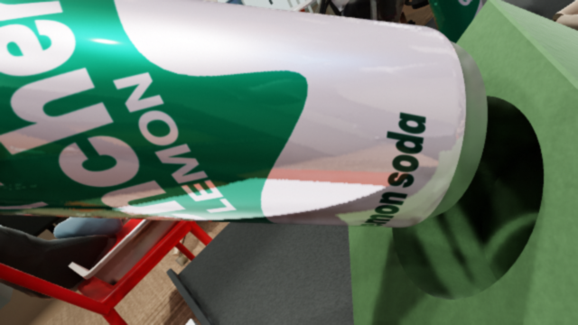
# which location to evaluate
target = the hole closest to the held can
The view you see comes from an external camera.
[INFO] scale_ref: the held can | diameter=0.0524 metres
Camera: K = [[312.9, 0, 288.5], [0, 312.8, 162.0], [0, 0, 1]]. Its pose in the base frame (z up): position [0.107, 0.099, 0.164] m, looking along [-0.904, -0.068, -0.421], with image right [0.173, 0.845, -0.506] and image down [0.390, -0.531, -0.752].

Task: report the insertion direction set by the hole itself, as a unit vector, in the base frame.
[0.12, 0.66, -0.74]
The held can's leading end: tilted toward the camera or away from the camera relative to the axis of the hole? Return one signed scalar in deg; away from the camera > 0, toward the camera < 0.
0
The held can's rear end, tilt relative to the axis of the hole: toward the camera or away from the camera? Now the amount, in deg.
0°
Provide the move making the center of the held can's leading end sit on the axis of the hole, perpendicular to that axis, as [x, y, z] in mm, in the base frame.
[4.0, -11.0, -9.1]
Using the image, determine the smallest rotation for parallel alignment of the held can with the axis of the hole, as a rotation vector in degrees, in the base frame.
[-11, -1, -3]
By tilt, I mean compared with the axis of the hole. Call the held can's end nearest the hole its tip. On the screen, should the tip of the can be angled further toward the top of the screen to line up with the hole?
No
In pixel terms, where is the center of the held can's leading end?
[426, 132]
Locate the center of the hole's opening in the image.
[445, 193]
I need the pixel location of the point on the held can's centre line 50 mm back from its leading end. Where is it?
[244, 118]
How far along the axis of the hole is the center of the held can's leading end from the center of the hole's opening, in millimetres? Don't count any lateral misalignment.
11.2 mm
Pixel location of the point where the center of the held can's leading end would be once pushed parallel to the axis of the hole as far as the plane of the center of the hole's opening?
[461, 142]
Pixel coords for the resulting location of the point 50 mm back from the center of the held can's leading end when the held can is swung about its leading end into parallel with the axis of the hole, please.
[250, 78]
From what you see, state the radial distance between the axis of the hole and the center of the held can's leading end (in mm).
14.8 mm
